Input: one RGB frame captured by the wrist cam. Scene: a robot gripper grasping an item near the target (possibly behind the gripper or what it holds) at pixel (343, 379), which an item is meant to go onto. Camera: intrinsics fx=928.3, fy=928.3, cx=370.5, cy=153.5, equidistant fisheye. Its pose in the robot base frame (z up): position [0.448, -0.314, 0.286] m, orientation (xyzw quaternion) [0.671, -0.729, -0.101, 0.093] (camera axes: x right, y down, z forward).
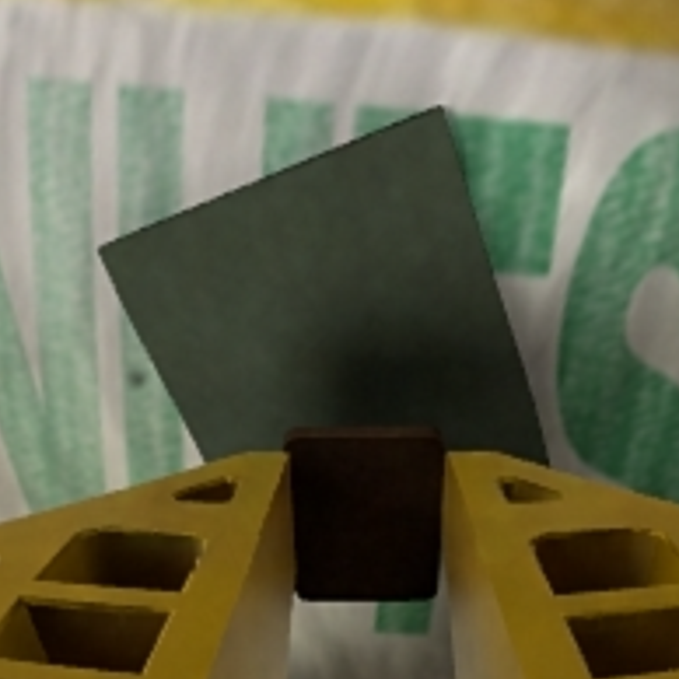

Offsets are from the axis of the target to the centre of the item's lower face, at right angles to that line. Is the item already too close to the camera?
No
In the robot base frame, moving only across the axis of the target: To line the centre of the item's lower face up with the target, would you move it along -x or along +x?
+x
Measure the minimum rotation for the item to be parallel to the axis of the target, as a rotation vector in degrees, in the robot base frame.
[0, 4, 0]
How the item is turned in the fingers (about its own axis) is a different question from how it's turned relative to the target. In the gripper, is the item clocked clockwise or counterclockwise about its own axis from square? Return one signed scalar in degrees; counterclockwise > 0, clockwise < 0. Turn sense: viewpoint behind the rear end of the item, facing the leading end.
0
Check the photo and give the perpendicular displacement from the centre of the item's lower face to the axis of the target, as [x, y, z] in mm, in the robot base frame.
[2.3, 2.8, 0.0]
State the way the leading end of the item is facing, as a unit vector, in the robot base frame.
[0.06, 0.00, -1.00]
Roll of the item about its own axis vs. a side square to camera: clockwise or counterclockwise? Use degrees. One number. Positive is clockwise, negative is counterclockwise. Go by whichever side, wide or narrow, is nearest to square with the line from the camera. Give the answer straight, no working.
-1
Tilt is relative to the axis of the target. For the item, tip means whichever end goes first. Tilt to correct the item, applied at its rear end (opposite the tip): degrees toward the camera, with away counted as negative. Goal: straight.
4°
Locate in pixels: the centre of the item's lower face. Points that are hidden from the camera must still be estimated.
[365, 514]
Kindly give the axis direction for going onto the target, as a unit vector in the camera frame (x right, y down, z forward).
[0.00, -0.27, 0.96]
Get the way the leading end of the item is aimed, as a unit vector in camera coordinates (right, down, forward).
[0.00, -0.33, 0.94]
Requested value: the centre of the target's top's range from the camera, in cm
12.2 cm
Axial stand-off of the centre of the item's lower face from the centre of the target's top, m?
0.0260 m
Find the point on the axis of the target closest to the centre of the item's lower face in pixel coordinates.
[337, 499]
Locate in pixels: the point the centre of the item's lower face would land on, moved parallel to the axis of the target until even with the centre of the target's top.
[366, 393]
